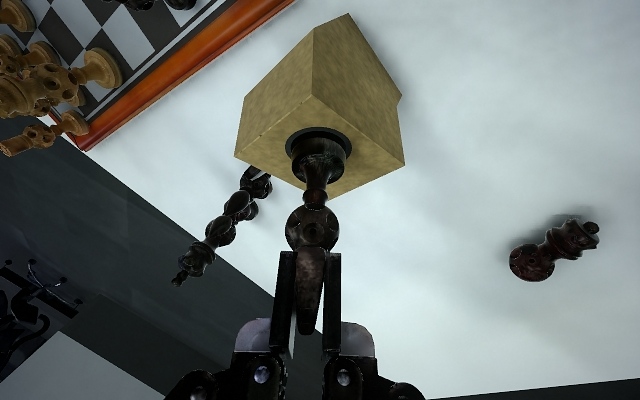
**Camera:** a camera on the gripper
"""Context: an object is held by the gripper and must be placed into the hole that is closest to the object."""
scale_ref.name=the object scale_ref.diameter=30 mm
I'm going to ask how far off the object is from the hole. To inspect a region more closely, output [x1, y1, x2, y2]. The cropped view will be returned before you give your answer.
[100, 100, 400, 400]
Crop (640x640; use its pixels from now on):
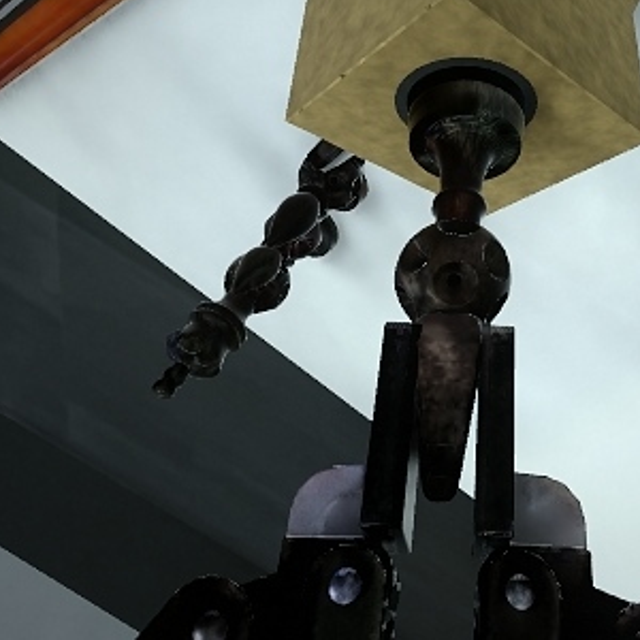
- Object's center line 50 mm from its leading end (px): (458, 290)
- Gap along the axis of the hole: 6 mm
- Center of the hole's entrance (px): (466, 105)
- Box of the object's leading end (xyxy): [408, 77, 523, 159]

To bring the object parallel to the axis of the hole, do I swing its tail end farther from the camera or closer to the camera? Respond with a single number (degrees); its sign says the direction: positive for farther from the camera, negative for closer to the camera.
8
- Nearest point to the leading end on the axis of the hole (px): (465, 124)
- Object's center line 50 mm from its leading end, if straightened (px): (463, 304)
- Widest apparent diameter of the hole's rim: 119 px
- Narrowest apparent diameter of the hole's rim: 74 px
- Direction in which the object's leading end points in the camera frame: [0.03, -0.80, 0.59]

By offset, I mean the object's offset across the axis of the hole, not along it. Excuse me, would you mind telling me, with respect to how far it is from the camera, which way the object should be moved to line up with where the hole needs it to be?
Farther from the camera

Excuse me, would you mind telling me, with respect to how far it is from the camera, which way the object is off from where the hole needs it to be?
Too near the camera
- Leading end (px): (466, 121)

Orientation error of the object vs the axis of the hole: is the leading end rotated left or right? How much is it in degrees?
Right, 1°
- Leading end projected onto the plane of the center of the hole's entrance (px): (466, 102)
